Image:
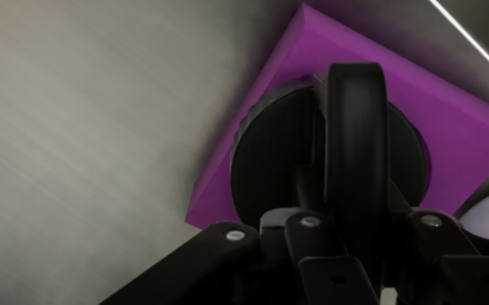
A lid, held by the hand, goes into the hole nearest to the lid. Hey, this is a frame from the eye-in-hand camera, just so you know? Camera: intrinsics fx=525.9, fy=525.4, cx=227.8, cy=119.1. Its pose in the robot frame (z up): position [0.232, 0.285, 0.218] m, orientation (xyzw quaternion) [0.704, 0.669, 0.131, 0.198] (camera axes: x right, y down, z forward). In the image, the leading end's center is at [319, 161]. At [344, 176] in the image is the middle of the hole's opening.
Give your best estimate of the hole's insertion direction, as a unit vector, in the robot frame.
[0.00, 0.00, -1.00]
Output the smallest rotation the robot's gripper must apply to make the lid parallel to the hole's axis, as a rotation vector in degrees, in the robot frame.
[5, 13, 0]
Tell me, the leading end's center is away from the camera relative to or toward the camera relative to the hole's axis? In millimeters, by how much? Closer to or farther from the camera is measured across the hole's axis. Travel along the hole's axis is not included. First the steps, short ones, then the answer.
Leading end at [319, 161], hole at [344, 176]
Gap along the axis ≈ 11.6 mm
Pushed straight in, it lands at [317, 146]
Its miss has a component of 33.6 px toward the camera
Scale that way ≈ 2.07 px/mm
Offset = 33.6 / 2.07 = 16.2 mm
So: toward, 16.2 mm
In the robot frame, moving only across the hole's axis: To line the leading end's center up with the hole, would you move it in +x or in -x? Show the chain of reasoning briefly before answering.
Move right ≈ 8.8 mm, along [-0.16, 0.99, 0.00]
Move away from the camera ≈ 16.2 mm, along [0.99, 0.16, 0.00]
x: 8.8 × -0.16 + 16.2 × 0.99 = 14.6 mm
So: +x
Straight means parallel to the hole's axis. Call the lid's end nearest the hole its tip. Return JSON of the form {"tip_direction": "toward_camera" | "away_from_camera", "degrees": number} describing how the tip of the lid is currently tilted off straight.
{"tip_direction": "away_from_camera", "degrees": 12}
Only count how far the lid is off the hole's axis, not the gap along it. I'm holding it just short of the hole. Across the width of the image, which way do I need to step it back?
To the right.
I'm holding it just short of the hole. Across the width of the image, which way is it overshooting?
To the left.
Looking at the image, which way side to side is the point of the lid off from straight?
Left
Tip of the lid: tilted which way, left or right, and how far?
7° to the left
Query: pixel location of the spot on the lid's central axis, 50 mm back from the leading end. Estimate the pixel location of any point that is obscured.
[345, 215]
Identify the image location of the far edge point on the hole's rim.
[355, 241]
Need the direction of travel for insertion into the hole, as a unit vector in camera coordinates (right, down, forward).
[0.08, -0.45, 0.89]
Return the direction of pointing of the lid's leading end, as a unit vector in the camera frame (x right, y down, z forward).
[0.01, -0.24, 0.97]
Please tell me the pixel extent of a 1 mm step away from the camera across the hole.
2.0
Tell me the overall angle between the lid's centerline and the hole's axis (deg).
14°
